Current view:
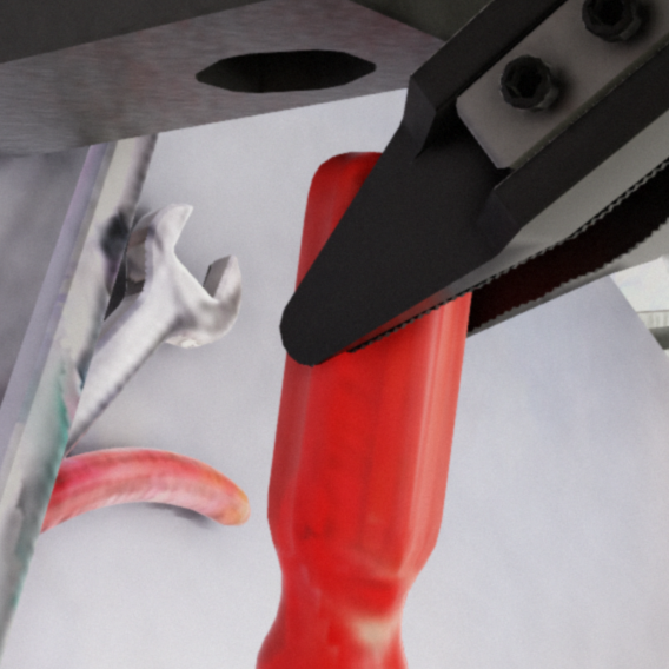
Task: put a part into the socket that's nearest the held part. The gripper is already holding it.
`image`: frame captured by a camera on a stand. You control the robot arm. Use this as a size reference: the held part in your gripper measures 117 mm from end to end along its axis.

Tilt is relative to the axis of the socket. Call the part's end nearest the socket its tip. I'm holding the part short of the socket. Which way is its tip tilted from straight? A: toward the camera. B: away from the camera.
A

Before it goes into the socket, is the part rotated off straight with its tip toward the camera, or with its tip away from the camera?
It's rotated with its tip toward the camera.

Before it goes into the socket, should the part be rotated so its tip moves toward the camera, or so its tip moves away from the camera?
It should be rotated so its tip moves away from the camera.

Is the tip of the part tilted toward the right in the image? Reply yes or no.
yes

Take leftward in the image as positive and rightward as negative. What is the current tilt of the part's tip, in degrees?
-11°

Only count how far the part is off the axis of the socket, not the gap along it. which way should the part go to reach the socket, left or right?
left

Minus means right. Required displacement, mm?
13.6 mm

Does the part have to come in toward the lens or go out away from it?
out

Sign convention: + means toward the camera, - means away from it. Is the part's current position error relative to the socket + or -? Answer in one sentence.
The error is +.

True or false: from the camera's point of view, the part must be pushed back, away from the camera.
True
